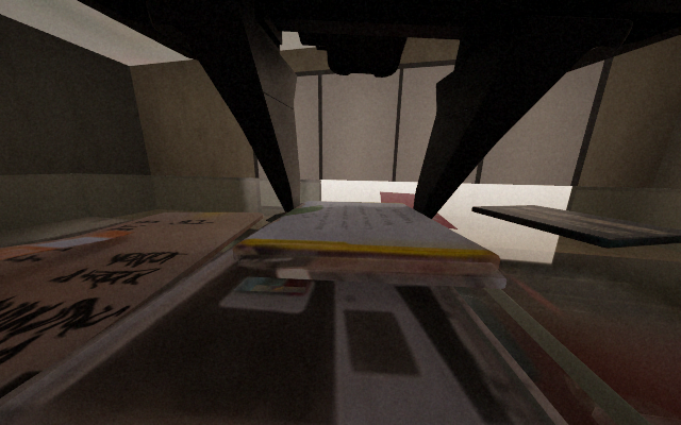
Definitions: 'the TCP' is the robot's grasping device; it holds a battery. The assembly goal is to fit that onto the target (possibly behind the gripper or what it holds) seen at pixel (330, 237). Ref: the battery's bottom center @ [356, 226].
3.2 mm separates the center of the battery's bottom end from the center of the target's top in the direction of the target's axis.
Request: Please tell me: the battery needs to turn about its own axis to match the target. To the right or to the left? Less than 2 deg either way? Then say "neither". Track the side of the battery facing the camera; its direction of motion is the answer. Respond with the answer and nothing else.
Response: neither
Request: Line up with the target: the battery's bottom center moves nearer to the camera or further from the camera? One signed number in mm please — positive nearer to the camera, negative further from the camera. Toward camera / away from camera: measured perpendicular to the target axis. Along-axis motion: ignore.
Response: 5.5
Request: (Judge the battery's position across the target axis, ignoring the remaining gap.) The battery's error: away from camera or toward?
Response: Away from the camera.
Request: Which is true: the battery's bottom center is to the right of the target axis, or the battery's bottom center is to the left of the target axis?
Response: Right
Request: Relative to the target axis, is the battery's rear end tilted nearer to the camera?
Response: No
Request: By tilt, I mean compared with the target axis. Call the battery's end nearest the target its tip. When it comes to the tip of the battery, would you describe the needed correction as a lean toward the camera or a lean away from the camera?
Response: Away
